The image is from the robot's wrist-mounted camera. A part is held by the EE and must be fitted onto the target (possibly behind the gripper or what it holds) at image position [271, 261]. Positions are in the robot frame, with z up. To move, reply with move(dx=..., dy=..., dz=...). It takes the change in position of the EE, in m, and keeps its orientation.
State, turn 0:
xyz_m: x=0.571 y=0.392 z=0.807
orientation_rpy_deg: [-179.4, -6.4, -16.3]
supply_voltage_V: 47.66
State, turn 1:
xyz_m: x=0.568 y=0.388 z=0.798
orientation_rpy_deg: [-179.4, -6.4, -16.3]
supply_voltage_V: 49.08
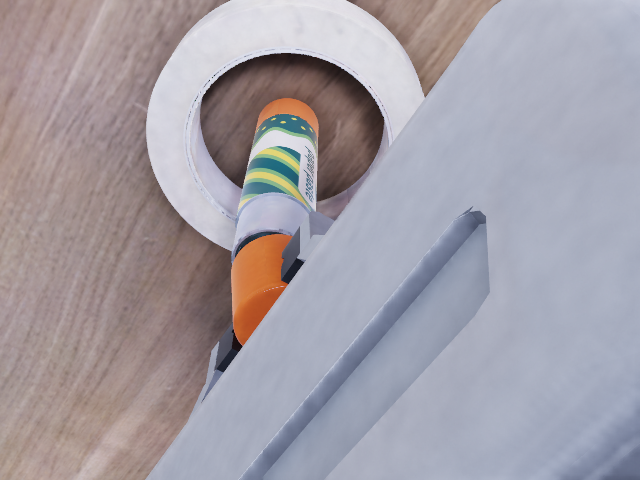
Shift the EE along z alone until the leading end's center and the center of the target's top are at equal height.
move(dx=0.000, dy=0.000, dz=-0.006)
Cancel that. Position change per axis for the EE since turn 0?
x=-0.003 y=-0.004 z=-0.009
